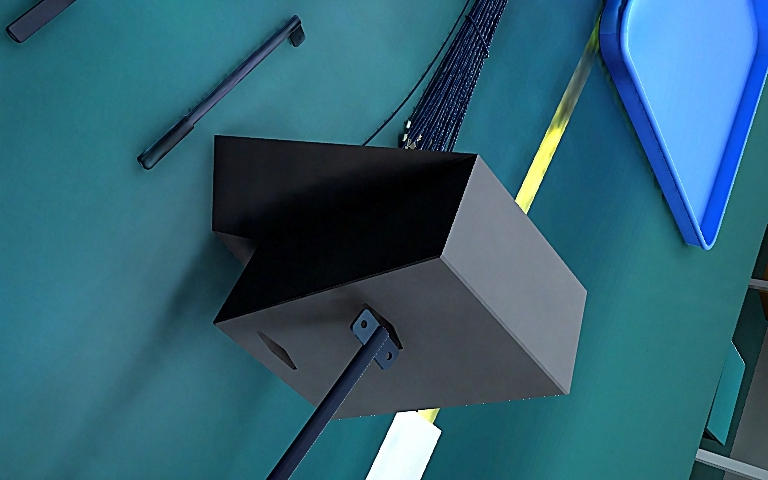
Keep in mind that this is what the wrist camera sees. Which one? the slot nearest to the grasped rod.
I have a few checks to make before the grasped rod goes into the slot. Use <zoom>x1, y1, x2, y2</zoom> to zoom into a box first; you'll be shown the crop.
<zoom>230, 190, 520, 480</zoom>
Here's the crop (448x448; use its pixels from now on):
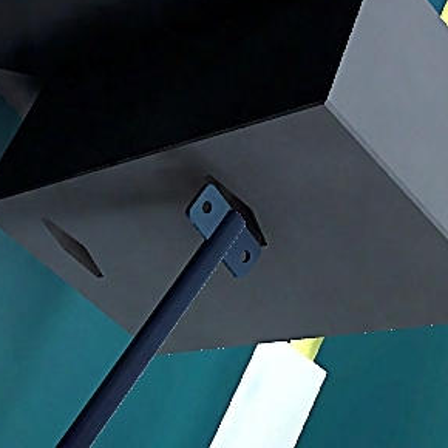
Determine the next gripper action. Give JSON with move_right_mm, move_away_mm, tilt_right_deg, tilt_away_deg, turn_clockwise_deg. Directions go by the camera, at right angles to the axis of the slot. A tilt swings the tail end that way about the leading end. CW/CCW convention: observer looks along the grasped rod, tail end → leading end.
{"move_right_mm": -0.2, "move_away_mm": 7.2, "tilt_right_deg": 13, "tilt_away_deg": -7, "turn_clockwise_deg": 0}
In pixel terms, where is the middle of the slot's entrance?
[237, 211]
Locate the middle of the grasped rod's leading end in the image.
[236, 216]
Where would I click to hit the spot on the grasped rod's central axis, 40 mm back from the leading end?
[101, 406]
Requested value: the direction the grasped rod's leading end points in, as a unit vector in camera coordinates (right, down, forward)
[0.53, -0.69, 0.50]
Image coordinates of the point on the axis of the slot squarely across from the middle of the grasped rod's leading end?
[228, 235]
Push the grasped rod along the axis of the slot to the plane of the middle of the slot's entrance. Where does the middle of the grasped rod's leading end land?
[246, 192]
